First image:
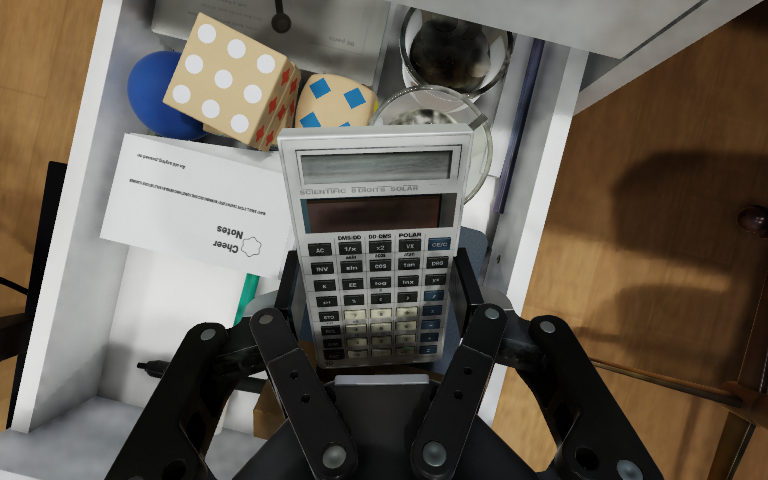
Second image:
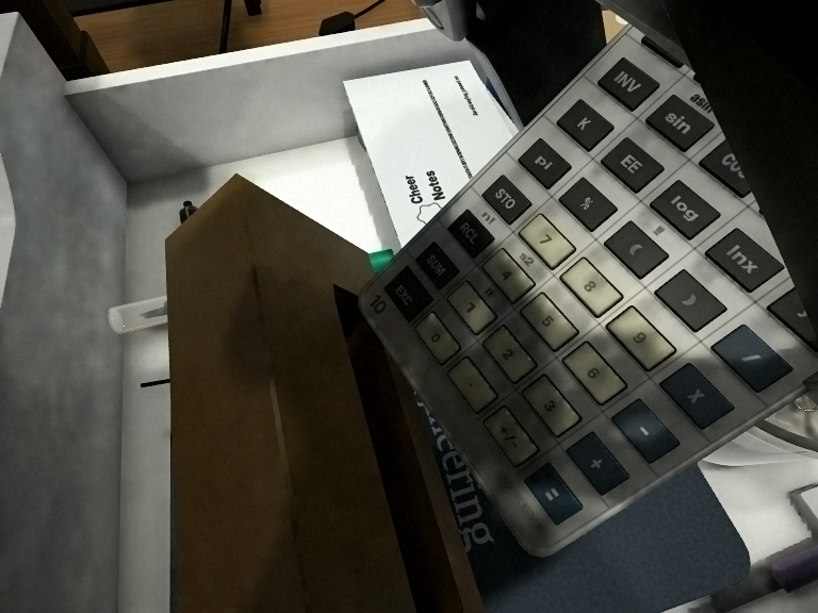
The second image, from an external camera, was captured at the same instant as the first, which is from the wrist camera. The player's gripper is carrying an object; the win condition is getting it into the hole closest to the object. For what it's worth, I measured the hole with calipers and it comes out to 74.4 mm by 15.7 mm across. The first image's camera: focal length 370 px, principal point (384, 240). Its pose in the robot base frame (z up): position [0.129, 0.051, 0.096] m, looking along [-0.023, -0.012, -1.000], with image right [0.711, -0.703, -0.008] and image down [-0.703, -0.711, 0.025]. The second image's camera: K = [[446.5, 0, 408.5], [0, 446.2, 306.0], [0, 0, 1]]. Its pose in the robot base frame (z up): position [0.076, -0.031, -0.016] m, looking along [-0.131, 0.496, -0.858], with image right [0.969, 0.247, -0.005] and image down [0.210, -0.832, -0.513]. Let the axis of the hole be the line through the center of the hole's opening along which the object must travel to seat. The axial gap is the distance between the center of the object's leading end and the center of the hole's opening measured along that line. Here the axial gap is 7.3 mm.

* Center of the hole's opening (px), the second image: (390, 429)
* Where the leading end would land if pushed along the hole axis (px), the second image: (414, 425)
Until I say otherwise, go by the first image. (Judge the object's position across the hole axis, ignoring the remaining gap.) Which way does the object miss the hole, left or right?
left
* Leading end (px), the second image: (439, 412)
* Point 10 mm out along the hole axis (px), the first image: (381, 372)
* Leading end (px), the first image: (380, 357)
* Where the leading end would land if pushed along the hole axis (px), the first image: (377, 365)
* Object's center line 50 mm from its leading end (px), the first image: (378, 296)
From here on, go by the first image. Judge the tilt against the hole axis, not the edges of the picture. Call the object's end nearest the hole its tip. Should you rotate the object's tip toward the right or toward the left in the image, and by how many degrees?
Toward the left, 11°
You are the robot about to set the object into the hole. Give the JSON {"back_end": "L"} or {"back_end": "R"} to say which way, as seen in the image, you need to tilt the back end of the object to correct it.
{"back_end": "R"}
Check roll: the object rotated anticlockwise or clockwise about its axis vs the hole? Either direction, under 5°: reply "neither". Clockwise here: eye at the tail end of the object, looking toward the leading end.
Anticlockwise
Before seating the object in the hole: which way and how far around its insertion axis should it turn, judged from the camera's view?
clockwise 12°
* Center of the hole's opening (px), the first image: (377, 382)
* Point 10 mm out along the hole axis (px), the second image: (426, 410)
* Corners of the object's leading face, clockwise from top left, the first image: (321, 353), (435, 346), (439, 361), (320, 369)
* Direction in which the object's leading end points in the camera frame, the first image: [0.01, 0.81, 0.59]
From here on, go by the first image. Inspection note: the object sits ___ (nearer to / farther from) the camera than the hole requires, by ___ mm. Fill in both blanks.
Farther from, 11 mm
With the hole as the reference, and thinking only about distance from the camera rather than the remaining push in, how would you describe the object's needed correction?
Closer to the camera
